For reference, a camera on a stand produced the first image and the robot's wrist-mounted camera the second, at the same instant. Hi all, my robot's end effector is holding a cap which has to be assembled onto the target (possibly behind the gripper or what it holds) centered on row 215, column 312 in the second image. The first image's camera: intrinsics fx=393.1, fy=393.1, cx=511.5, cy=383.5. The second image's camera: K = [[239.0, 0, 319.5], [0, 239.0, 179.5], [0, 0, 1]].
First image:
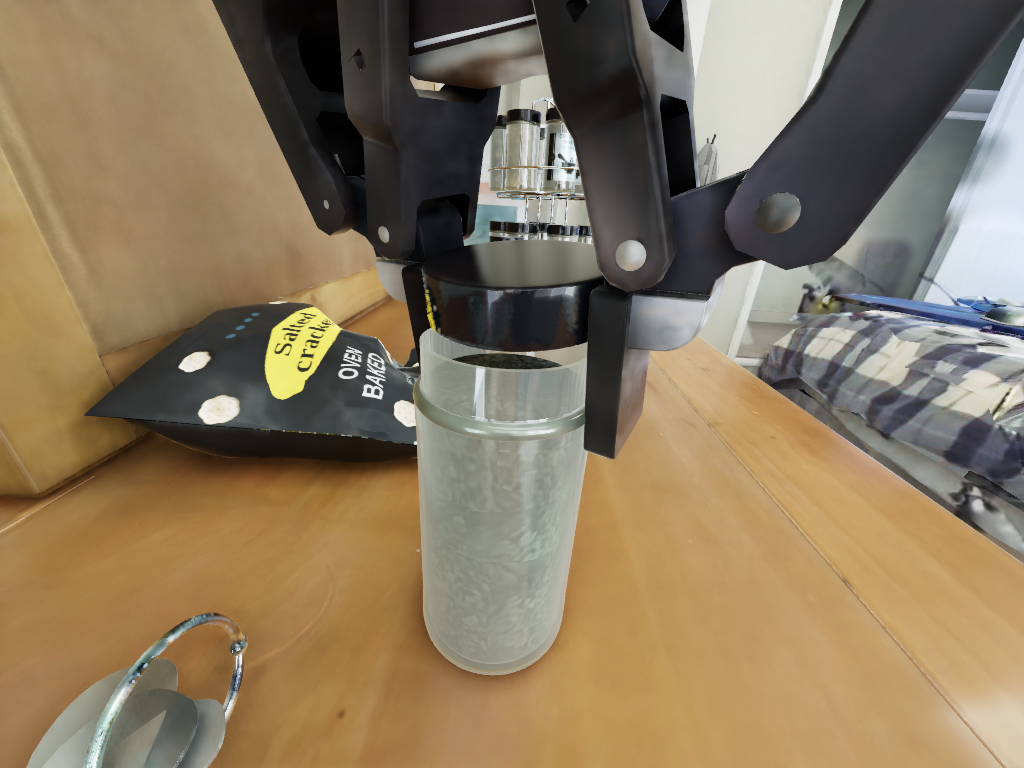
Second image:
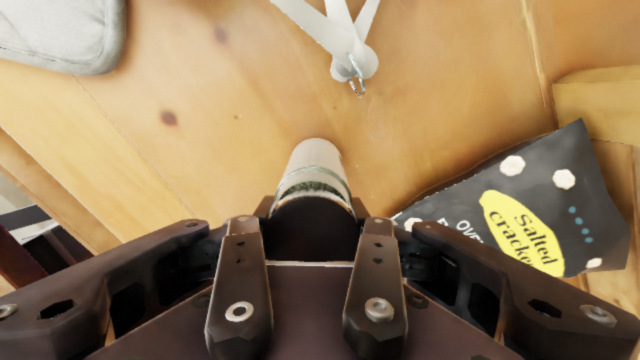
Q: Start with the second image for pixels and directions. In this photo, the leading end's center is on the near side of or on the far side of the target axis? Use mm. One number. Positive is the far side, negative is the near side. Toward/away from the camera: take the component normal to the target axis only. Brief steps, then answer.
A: The second image: leading end at [312, 231], target at [312, 215]
The first image: leading end at [523, 311], target at [508, 339]
Let g be the gap along the axis, d the offset away from the second image's camera, and s the offset to the right in the second image
s ≈ 0.5 mm
In the second image it looks 8.2 mm out along the axis: 0.5 g + 0.86 d = 8.2
In the first image it looks 6.8 mm out along the axis: 0.96 g + 0.24 d + 0.16 s = 6.8
Solving: g = 5.4 mm, d = 6.4 mm
Answer: 6.4
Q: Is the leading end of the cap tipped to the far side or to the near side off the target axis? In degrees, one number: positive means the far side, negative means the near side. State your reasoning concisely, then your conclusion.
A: If it were straight, the cap would be seen about 34° from end-on
It's seen about 25° from end-on
Its rear end leans 34 - 25 = 9° to the near side, so its leading end points to the far side
Answer: 9
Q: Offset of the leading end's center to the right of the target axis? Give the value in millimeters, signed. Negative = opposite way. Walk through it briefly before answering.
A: Leading end at [312, 231], target at [312, 215]
Gap along the axis ≈ 5.4 mm
Pushed straight on, it lands at [312, 225]
Its miss has a component of 1.0 px right
Scale that way ≈ 1.93 px/mm
Offset = 1.0 / 1.93 = 0.5 mm
Answer: 0.5
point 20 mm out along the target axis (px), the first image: [513, 247]
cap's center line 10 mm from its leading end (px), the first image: [523, 269]
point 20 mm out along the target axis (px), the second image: [310, 238]
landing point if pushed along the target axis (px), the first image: [522, 333]
